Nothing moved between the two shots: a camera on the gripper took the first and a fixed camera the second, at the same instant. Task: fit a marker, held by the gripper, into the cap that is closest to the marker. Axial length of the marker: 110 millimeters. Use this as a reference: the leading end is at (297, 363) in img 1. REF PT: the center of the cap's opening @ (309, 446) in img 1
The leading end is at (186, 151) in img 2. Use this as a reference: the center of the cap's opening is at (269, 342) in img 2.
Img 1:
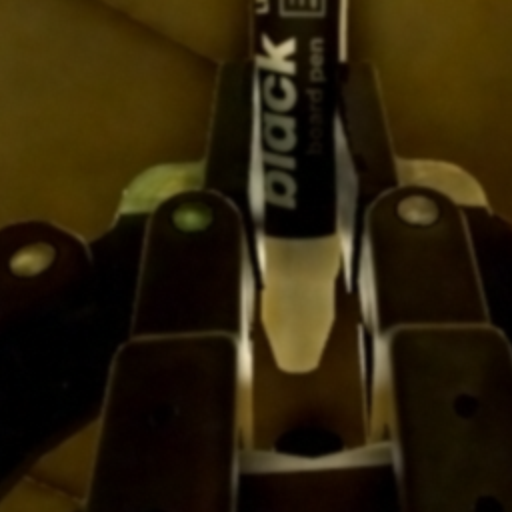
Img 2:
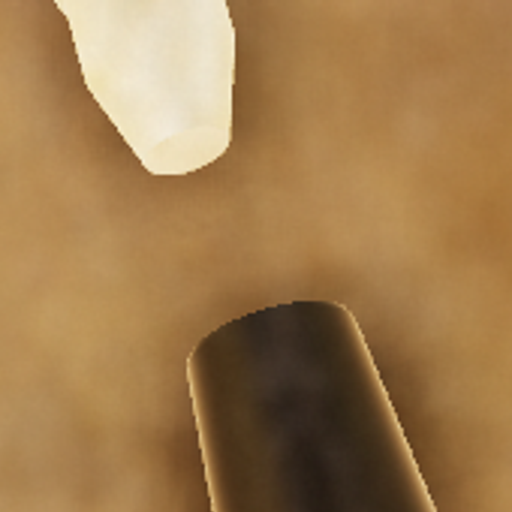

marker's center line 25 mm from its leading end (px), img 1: (297, 245)
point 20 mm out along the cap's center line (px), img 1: (309, 357)
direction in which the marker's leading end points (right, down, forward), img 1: [-0.01, 0.98, 0.18]
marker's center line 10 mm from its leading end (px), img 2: (159, 59)
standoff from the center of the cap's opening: 19.5 mm
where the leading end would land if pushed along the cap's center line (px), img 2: (242, 342)
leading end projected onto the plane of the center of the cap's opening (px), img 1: (297, 451)

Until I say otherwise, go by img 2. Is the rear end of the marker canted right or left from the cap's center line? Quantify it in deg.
0°

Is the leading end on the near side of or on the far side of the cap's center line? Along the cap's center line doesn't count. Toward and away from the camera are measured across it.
near side

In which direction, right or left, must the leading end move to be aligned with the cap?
right

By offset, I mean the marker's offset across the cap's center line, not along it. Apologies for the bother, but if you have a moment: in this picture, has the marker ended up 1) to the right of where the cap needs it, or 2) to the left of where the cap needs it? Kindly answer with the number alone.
2

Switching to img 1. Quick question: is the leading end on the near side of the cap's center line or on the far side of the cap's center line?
near side

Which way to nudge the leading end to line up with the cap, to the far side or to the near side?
far side
